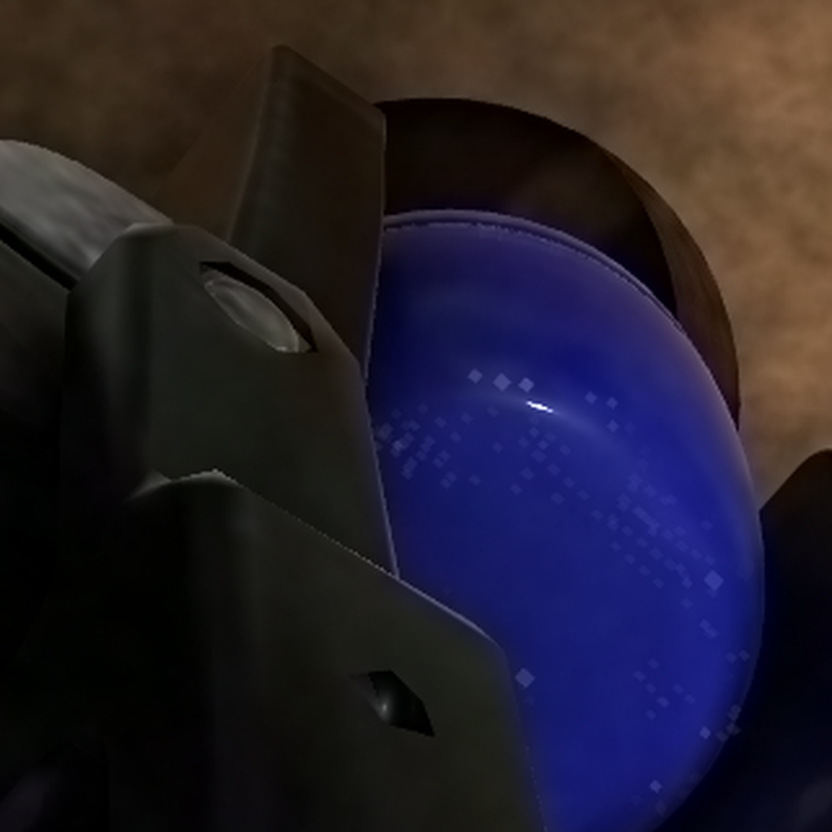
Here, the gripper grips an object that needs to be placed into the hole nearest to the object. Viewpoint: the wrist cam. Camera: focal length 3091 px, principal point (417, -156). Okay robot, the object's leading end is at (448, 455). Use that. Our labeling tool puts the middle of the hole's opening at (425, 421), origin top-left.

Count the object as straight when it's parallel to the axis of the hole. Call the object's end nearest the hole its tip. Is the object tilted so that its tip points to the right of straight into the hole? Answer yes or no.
yes

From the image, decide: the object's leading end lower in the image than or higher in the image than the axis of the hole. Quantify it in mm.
0 mm

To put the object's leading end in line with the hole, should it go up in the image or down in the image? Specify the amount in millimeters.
0 mm

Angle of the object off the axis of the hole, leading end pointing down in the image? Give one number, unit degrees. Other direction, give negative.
-8

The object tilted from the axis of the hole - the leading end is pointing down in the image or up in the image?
up
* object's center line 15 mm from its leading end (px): (449, 577)
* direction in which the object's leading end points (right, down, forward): [0.01, -0.21, 0.98]

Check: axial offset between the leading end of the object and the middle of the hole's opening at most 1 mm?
no
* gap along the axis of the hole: 7 mm
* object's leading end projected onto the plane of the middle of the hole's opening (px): (425, 420)
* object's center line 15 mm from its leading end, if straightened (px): (500, 537)
